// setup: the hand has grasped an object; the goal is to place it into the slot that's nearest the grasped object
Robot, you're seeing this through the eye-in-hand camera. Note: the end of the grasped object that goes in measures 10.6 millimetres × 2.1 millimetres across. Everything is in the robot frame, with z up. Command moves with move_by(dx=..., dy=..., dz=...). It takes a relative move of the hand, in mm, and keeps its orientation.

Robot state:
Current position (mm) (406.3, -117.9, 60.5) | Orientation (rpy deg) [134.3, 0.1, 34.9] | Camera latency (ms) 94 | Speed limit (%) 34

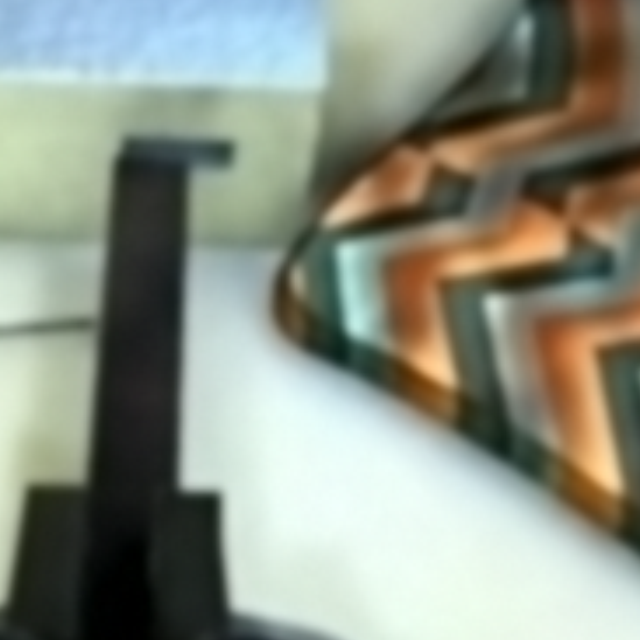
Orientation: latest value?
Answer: [134.3, 0.1, 34.9]
